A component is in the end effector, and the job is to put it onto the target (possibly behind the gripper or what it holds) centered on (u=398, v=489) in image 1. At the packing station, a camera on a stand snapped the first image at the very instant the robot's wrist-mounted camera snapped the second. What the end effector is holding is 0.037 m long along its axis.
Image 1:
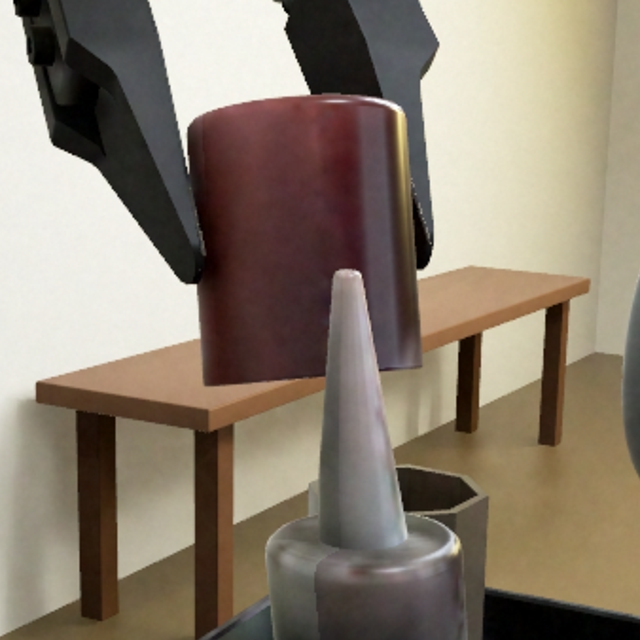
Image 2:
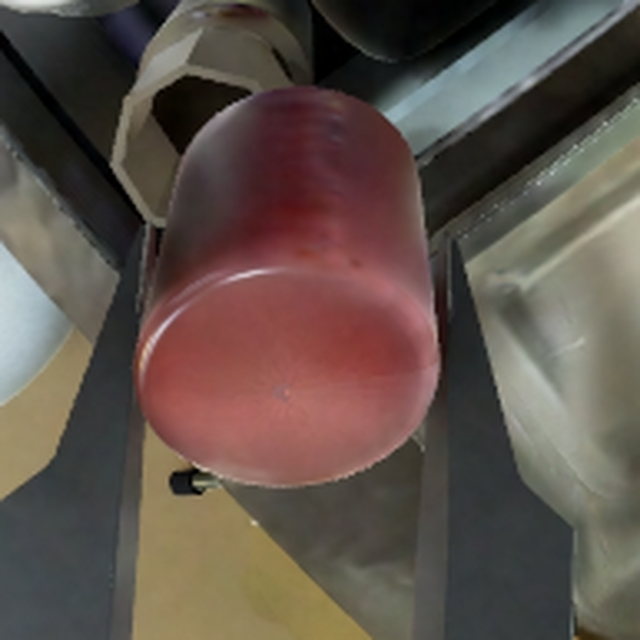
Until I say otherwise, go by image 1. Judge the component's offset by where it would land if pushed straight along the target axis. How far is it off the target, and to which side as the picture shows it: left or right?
12.4 mm to the left

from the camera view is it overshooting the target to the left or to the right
to the left

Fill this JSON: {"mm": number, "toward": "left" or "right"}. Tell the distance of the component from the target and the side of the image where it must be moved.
{"mm": 12.4, "toward": "right"}

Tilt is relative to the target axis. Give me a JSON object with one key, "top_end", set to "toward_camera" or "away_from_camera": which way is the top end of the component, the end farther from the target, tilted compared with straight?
{"top_end": "away_from_camera"}

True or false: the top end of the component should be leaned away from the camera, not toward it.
False

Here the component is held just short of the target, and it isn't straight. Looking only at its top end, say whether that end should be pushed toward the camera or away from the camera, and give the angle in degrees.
Toward the camera, 12°

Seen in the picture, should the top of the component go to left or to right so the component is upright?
right

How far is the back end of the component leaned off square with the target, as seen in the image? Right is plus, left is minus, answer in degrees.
-7°

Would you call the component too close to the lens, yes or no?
Yes
